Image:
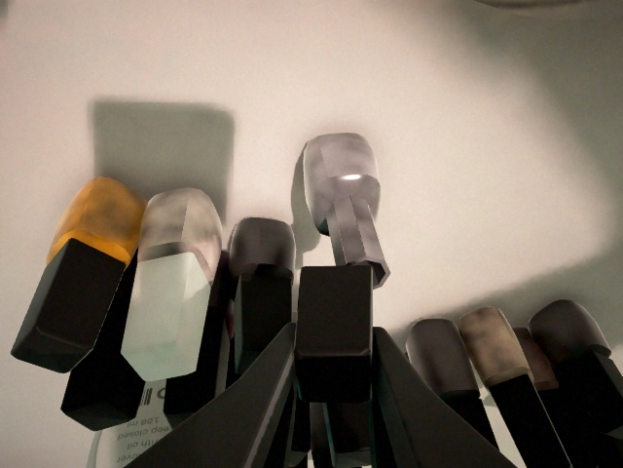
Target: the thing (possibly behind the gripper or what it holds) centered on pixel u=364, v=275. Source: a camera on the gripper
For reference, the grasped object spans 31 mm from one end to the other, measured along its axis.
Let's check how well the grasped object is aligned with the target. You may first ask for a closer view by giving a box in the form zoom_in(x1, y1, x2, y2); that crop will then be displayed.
zoom_in(210, 208, 470, 468)
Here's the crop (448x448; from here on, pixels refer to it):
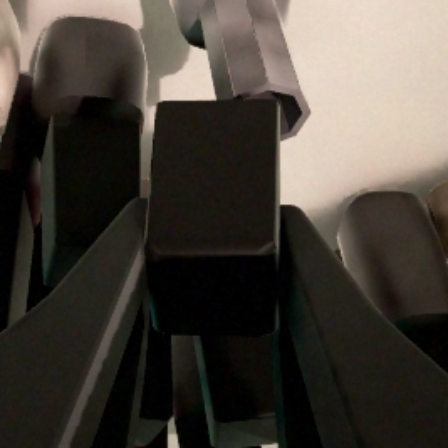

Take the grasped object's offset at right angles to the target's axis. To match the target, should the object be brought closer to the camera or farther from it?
Closer

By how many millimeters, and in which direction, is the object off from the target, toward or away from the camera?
1.2 mm away from the camera

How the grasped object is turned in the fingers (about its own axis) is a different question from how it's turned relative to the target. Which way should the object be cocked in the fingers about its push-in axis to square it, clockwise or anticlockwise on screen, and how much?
clockwise, 5°

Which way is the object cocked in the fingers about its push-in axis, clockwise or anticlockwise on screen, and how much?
anticlockwise, 5°

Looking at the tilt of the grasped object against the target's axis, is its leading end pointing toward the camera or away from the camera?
away

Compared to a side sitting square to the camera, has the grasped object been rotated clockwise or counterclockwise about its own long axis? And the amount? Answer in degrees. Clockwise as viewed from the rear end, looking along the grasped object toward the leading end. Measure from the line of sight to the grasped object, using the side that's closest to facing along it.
5° counterclockwise
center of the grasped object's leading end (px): (219, 150)
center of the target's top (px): (265, 116)
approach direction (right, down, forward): [-0.10, -0.65, 0.75]
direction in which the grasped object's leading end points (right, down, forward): [0.08, -0.47, 0.88]
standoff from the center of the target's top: 4.1 mm
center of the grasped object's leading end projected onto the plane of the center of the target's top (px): (215, 132)
